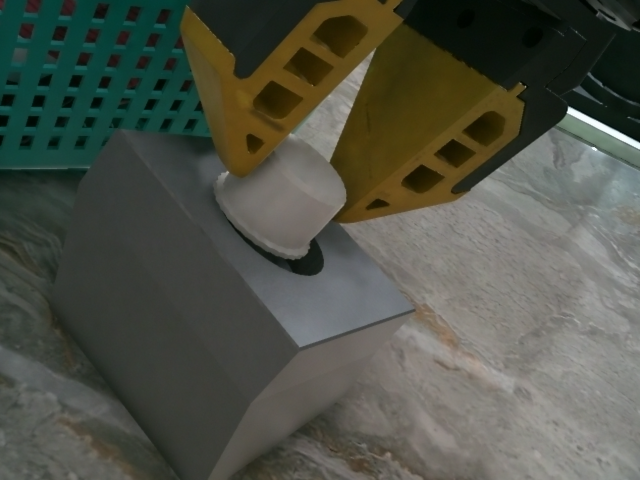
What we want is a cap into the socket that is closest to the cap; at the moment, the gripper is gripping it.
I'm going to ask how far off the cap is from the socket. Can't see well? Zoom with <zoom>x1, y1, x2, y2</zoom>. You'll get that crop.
<zoom>100, 100, 380, 380</zoom>
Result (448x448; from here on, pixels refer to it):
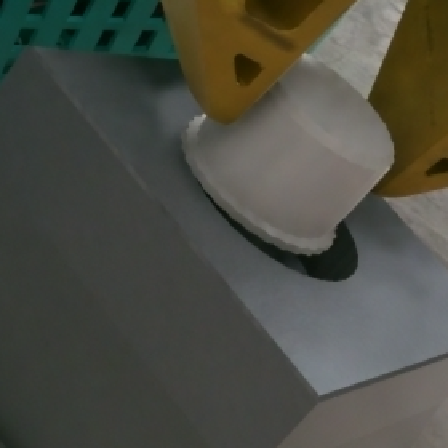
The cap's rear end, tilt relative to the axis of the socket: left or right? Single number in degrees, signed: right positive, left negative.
1
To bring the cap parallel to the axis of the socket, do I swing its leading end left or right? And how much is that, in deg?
right, 1°
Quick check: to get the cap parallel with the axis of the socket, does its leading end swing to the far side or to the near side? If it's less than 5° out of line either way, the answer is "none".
none
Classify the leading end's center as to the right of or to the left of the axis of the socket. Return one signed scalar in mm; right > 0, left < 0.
-4.7
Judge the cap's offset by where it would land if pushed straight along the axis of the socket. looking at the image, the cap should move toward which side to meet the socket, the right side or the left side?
the right side
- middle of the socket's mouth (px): (276, 205)
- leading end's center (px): (258, 186)
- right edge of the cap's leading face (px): (328, 247)
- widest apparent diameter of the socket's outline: 207 px
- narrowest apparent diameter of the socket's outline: 84 px
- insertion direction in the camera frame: [-0.61, 0.70, 0.38]
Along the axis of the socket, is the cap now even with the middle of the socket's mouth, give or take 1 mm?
yes
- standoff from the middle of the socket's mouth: 0.9 mm
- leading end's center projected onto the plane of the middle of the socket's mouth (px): (255, 189)
